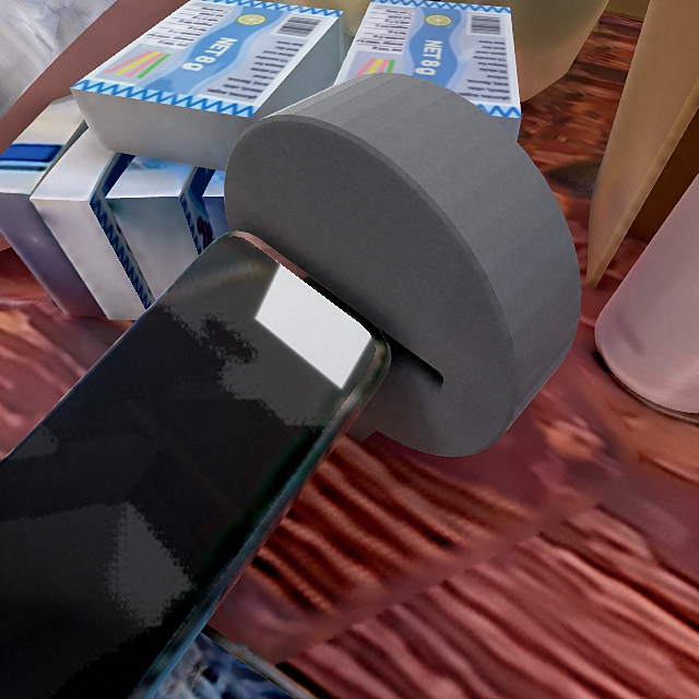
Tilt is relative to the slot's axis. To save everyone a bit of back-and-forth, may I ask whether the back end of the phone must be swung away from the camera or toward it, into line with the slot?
Toward

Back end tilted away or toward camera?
away

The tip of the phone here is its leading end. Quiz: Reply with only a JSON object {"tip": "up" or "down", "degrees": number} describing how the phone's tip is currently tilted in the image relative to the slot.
{"tip": "up", "degrees": 13}

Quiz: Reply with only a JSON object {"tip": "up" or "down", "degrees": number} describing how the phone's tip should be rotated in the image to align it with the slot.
{"tip": "down", "degrees": 13}

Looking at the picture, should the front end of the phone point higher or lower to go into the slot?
lower

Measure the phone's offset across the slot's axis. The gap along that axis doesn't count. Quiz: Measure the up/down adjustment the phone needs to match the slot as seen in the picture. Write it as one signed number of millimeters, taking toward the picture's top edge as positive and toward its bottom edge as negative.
-12.3 mm

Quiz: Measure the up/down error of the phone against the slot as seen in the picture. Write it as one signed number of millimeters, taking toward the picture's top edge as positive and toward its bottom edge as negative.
+12.3 mm

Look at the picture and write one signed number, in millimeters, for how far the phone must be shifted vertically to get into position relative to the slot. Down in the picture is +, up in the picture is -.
+12.3 mm
